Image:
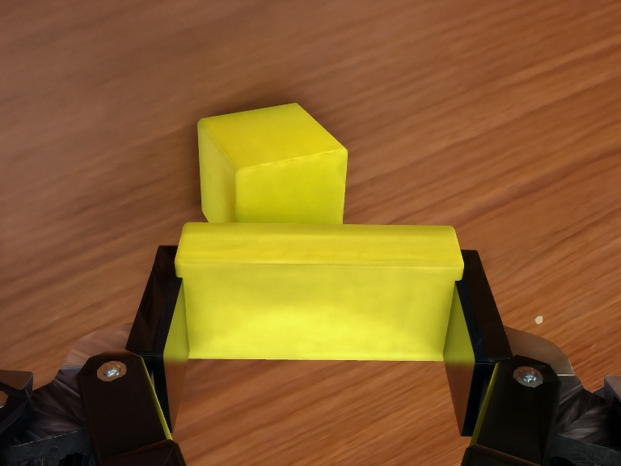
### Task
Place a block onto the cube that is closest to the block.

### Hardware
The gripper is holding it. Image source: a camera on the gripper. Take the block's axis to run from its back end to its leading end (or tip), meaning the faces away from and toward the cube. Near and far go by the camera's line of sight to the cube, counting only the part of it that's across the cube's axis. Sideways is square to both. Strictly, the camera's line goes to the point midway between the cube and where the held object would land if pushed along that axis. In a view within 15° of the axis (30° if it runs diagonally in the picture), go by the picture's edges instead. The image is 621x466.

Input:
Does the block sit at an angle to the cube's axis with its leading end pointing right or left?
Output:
Right
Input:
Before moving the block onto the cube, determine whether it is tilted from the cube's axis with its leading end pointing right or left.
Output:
Right
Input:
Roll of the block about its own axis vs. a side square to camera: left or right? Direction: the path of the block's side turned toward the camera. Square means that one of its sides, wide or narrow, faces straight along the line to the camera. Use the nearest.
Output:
Right
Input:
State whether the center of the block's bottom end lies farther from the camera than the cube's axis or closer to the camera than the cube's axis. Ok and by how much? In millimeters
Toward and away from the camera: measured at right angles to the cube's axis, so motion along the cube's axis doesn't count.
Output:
Farther, 8 mm
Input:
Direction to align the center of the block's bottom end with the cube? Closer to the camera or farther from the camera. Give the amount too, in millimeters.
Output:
Closer, 8 mm
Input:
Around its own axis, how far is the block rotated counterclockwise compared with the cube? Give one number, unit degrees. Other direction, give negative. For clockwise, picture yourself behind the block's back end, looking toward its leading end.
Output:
0
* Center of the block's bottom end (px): (317, 272)
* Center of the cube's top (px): (292, 211)
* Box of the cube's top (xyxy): [232, 146, 349, 274]
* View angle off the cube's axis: 39°
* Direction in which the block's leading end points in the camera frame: [0.00, -0.58, 0.82]
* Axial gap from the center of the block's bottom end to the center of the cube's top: 14 mm
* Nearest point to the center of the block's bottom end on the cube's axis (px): (316, 241)
